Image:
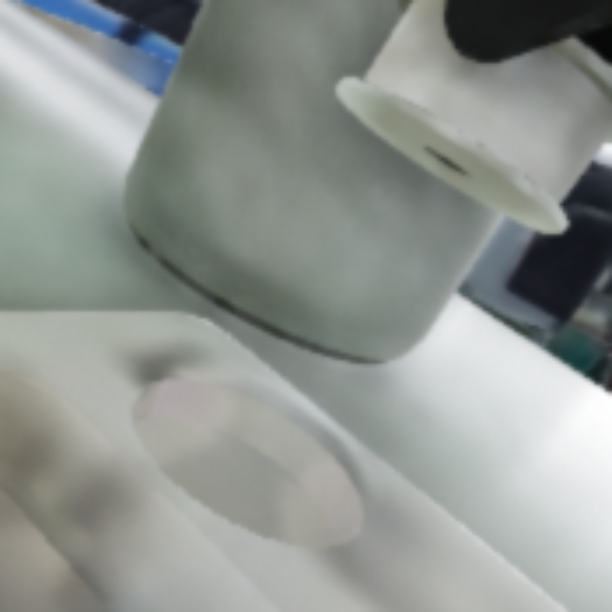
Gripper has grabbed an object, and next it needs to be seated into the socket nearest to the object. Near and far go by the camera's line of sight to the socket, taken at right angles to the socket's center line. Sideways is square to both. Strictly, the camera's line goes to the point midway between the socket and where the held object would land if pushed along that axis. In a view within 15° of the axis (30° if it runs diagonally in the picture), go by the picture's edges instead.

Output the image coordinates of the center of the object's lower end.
[445, 163]
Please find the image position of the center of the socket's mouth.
[249, 455]
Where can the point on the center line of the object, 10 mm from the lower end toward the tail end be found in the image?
[513, 65]
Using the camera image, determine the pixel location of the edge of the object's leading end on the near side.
[458, 147]
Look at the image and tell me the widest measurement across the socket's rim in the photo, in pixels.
262
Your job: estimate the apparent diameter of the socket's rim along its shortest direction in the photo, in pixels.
117
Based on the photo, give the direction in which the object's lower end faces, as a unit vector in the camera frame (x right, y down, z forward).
[-0.52, 0.79, 0.33]
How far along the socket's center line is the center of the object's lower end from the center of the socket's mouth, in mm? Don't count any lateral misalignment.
33.0 mm
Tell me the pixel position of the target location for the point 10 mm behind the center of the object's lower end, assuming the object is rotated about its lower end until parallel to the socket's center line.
[509, 59]
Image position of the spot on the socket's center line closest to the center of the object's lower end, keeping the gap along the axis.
[428, 160]
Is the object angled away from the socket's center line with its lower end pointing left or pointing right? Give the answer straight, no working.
Left
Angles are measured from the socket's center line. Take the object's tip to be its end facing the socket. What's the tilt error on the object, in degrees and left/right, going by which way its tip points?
3° left
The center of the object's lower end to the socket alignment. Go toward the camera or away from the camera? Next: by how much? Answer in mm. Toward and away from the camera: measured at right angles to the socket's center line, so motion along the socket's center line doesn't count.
9.8 mm toward
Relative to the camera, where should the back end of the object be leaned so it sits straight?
Toward the camera
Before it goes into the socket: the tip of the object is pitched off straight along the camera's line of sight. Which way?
Toward the lens
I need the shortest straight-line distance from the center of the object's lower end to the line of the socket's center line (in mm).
9.9
